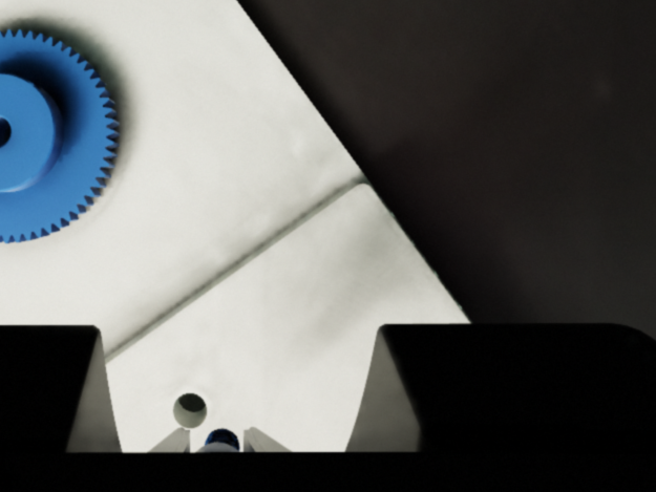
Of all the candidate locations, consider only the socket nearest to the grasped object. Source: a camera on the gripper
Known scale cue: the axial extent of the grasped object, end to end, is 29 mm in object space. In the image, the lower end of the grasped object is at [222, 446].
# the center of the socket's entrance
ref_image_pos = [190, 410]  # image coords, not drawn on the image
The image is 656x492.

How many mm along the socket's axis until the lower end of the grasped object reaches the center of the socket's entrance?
26.9 mm
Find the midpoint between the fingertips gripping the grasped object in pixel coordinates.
[213, 445]
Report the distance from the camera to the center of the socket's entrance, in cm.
21.2 cm
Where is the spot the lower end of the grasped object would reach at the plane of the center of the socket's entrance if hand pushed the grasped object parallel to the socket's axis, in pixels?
[224, 411]
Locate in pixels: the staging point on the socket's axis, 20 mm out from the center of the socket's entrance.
[184, 435]
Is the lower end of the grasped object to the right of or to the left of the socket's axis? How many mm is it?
9.1 mm right
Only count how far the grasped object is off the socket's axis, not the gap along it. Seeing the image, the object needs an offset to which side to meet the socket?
The left
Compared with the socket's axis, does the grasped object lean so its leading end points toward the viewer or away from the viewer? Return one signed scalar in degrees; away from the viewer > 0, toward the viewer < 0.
3
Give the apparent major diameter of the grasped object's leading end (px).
38
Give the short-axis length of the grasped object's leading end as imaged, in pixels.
35
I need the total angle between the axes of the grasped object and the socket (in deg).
4
